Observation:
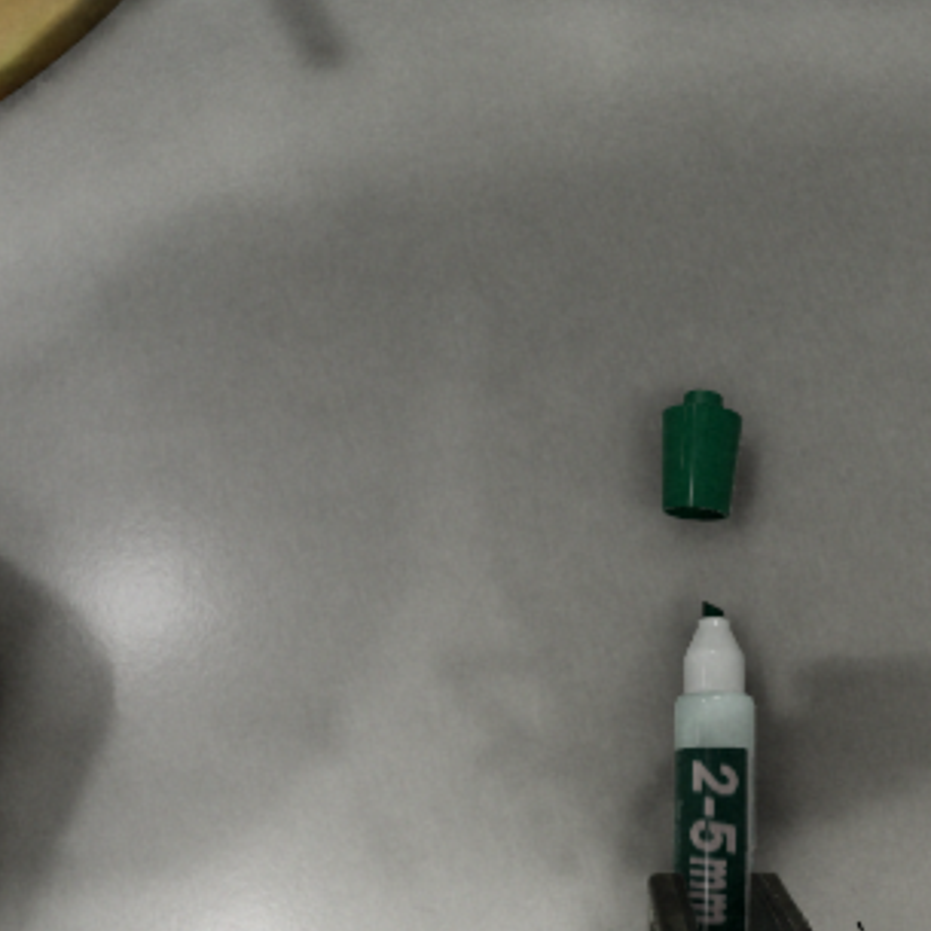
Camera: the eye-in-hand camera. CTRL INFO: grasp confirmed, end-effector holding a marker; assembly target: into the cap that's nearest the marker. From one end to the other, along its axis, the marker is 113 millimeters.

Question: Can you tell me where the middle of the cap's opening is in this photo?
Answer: [695, 513]
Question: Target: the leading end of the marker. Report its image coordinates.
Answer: [709, 601]
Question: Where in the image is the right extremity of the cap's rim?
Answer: [725, 516]
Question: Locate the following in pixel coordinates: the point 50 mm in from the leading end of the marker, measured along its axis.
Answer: [709, 828]
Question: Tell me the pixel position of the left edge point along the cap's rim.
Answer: [665, 511]
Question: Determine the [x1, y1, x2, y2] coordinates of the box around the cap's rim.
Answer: [665, 507, 725, 520]
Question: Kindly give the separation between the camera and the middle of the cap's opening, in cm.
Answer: 18.4 cm
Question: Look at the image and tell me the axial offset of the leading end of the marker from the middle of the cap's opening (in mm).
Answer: 19.0 mm
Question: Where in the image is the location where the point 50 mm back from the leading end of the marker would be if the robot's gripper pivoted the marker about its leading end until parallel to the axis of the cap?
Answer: [685, 823]
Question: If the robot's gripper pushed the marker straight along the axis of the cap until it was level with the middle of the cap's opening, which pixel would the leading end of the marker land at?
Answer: [715, 517]
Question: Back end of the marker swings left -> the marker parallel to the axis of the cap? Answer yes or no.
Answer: Yes
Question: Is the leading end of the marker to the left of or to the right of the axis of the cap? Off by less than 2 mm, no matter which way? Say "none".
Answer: Right
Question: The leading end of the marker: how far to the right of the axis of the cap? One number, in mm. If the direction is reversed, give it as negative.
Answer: 4.5
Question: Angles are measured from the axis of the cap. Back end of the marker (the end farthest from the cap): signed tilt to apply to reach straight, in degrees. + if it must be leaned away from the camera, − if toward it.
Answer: 10°
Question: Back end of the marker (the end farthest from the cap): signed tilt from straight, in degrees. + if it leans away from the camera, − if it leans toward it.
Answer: -10°
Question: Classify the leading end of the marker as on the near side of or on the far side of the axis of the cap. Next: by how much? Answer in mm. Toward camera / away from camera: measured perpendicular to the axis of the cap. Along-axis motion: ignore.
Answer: Unclear from this view: probably between 7.0 mm to the near side and 7.0 mm to the far side. I'd look again from closer, or from another side.
